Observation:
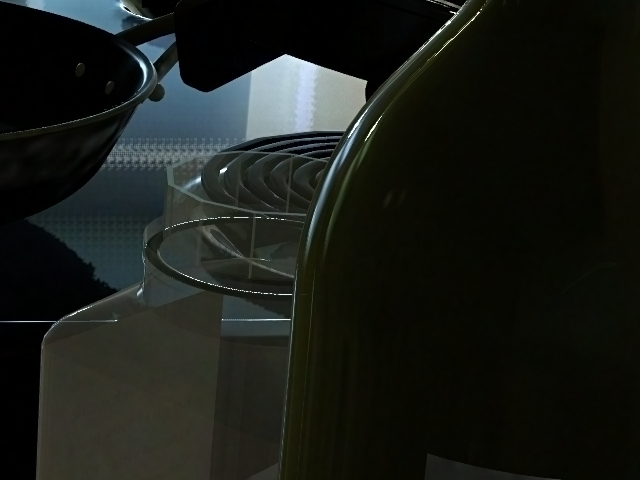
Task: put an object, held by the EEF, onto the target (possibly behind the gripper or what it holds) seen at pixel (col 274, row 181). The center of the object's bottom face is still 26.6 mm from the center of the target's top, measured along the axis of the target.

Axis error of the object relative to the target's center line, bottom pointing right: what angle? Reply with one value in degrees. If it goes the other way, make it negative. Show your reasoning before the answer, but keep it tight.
Bottom at (332, 59)
10 mm back along its center line: (346, 16)
If it were straight, that would be at (336, 14)
The difference has a component of 10.0 px right
At about 4.53 px/mm, that's 10.0 / 4.53 = 2.2 mm
Its tail end leans asin(2.2 / 10) = 13° that way, so its bottom points left
So: -13

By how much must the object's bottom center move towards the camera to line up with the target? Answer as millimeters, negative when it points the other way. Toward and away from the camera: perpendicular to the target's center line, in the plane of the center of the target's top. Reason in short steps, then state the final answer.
Bottom at (332, 59), target at (274, 181)
Gap along the axis ≈ 26.6 mm
Pushed straight on, it lands at (321, 173)
Its miss has a component of 11.9 px farther from the camera
Scale that way ≈ 1.25 px/mm
Offset = 11.9 / 1.25 = 9.5 mm
So: 9.5

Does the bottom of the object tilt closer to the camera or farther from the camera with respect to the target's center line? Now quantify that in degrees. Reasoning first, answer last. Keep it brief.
If it were straight, the object would be seen about 78° from end-on
It's seen about 85° from end-on
Its tail end leans 85 - 78 = 7° farther from the camera, so its bottom points closer to the camera
So: closer, 7 degrees
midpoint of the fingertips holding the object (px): (265, 96)
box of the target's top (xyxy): [165, 150, 384, 215]
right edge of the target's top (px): (385, 191)
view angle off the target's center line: 73 degrees
